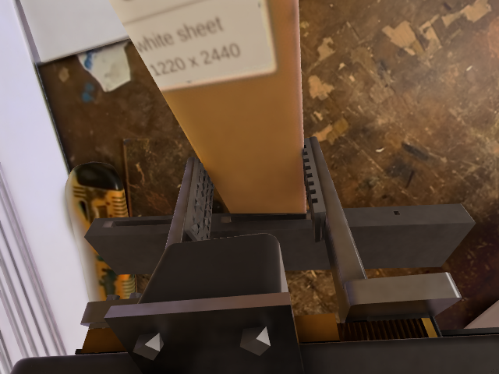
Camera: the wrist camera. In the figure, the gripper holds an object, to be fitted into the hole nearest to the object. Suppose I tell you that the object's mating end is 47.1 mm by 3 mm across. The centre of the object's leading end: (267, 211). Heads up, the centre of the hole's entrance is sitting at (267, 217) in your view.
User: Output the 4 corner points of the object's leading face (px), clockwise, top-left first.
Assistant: (231, 209), (306, 209), (306, 213), (230, 214)
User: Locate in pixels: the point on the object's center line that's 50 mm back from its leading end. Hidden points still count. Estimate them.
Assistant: (252, 160)
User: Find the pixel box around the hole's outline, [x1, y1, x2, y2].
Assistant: [229, 213, 307, 222]
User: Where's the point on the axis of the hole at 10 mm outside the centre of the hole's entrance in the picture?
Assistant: (267, 207)
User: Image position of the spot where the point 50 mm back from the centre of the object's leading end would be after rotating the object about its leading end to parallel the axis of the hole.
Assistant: (263, 143)
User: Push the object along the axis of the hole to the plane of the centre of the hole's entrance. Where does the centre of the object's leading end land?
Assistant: (268, 218)
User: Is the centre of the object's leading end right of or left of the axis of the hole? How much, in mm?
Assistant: 0 mm
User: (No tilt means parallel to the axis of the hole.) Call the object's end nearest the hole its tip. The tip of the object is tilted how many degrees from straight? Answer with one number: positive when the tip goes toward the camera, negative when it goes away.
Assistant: -13°
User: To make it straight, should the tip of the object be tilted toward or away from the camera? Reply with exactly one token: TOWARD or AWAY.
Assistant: TOWARD
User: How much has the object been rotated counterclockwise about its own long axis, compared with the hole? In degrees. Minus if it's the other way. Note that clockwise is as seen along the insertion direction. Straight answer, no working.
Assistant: -6
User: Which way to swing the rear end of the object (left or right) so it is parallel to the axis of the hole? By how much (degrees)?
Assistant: right, 7°
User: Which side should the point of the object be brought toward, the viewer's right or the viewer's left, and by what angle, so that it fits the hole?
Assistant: The viewer's left, 7°
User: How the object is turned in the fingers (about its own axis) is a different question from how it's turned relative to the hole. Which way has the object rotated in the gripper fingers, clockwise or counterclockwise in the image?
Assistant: Clockwise
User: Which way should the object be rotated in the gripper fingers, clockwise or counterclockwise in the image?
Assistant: Counterclockwise
